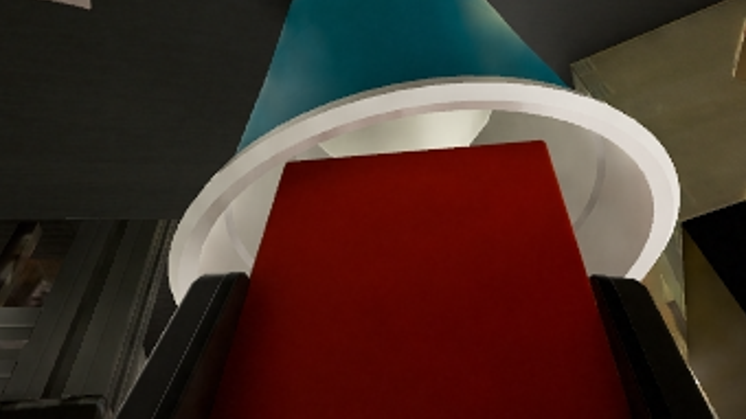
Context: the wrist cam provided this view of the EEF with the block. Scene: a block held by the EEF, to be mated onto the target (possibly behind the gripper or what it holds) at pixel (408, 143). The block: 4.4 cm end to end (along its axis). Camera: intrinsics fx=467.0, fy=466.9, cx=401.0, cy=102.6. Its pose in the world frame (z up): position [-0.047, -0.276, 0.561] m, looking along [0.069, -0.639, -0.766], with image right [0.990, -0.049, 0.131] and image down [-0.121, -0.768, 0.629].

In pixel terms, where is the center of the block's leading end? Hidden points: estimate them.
[425, 229]

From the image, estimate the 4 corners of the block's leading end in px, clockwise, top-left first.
[284, 159], [545, 136], [537, 285], [341, 295]

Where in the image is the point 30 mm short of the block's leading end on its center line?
[428, 402]

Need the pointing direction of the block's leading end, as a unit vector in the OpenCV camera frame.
[0.03, -0.62, 0.79]

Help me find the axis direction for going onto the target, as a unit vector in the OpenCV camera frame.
[-0.13, -0.63, 0.77]

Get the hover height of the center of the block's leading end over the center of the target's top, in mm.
37 mm

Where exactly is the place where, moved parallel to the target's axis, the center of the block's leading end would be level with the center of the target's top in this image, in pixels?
[401, 109]

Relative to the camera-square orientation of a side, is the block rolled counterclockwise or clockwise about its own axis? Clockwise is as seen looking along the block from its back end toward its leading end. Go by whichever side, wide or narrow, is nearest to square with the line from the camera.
Counterclockwise

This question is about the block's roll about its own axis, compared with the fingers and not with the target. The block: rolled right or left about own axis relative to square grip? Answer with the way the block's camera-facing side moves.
Left

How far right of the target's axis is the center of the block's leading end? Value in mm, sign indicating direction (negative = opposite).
0

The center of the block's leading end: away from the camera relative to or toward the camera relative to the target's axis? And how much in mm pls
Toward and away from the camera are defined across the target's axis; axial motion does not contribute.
Toward, 13 mm

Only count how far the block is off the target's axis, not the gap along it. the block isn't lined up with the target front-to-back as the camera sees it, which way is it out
forward, toward the camera

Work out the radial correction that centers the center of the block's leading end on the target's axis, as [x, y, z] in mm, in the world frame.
[1.4, -12.5, 0.0]

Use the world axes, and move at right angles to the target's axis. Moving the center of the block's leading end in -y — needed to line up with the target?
Yes

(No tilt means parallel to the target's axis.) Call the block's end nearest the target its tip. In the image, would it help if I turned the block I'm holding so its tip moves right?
No

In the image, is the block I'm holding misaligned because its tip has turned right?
Yes

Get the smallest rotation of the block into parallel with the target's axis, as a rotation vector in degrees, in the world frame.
[2, 9, 0]
